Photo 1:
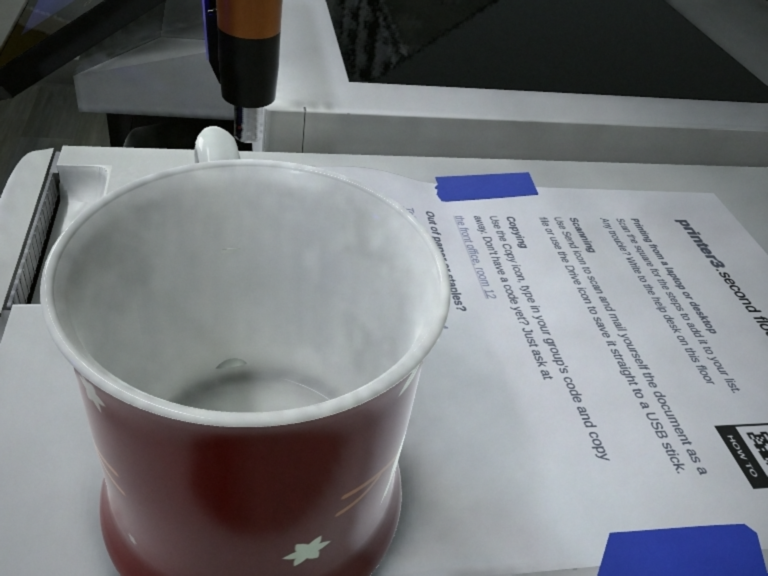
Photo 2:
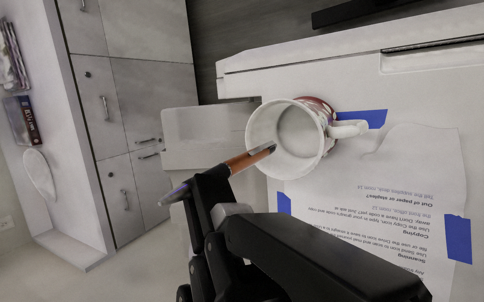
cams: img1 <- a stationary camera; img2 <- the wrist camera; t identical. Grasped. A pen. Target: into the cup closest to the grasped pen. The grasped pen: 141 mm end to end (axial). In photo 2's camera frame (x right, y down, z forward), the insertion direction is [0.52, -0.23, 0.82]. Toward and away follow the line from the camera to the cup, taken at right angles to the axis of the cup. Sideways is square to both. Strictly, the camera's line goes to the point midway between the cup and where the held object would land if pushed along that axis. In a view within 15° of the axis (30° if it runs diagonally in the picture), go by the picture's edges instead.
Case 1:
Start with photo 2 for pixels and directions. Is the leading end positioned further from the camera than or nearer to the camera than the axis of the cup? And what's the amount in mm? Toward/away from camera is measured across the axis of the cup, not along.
5.4 mm nearer
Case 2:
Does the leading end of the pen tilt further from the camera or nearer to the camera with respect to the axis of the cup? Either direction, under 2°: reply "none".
none
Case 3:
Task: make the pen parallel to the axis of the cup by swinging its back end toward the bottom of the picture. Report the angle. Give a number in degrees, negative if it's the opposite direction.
0
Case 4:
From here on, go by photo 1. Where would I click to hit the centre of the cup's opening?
(253, 264)
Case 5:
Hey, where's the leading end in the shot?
(248, 136)
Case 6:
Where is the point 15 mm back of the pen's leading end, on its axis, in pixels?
(248, 69)
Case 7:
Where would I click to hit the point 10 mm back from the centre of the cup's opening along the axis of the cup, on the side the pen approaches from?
(254, 230)
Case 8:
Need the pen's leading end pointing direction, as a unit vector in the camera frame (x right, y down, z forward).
[-0.13, 0.74, 0.66]
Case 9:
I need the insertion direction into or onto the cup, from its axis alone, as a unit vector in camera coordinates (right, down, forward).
[-0.14, 0.74, 0.65]
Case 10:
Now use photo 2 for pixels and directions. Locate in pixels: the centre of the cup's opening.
(281, 140)
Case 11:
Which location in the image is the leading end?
(274, 145)
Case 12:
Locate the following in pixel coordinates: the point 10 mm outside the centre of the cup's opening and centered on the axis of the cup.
(277, 142)
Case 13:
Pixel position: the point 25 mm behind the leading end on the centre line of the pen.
(263, 151)
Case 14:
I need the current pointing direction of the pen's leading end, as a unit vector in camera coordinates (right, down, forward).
[0.52, -0.23, 0.82]
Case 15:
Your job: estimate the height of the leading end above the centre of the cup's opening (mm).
30.7
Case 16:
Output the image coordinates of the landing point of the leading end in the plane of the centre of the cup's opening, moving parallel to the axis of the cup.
(285, 139)
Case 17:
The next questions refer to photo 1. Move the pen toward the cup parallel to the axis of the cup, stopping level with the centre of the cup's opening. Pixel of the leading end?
(247, 250)
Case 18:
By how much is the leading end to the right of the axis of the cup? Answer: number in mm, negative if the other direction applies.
-1.5
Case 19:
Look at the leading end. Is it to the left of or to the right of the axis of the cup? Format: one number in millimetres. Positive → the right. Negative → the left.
-1.5
